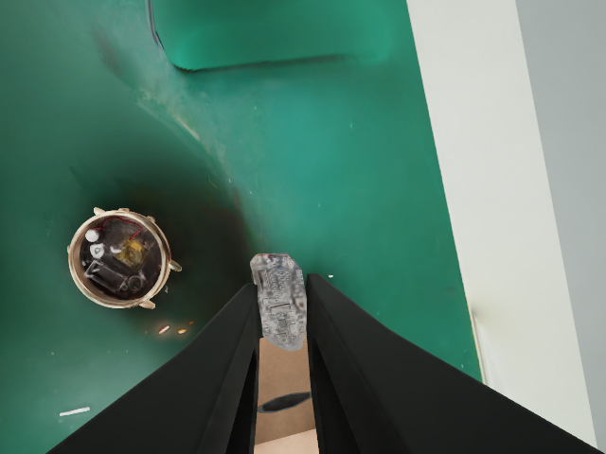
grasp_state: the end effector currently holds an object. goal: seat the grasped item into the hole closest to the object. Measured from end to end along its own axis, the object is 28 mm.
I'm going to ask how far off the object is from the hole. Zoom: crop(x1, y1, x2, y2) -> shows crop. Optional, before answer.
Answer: crop(190, 184, 460, 454)
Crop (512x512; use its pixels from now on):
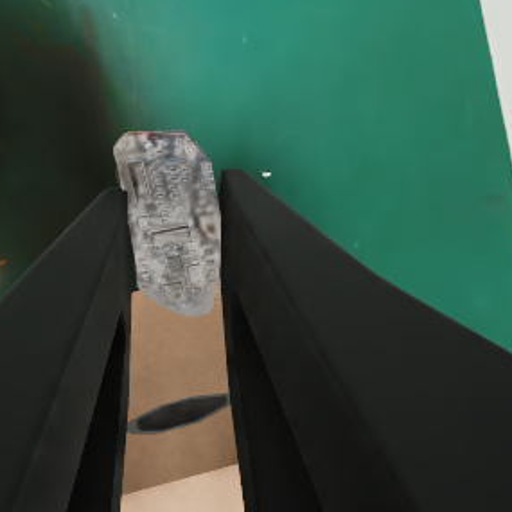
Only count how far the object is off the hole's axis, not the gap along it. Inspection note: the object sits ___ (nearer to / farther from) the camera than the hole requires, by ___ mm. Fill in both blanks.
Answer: Nearer to, 5.6 mm
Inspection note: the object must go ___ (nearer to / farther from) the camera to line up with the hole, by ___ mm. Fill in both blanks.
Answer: Farther from, 5.6 mm
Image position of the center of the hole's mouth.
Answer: x=181, y=412
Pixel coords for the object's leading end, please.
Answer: x=195, y=314
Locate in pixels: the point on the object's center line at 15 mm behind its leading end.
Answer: x=174, y=222
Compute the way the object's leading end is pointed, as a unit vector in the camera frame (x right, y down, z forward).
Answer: [0.17, 0.93, 0.33]
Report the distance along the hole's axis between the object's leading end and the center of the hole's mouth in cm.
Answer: 2.05 cm
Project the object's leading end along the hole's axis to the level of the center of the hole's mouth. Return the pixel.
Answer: x=234, y=419
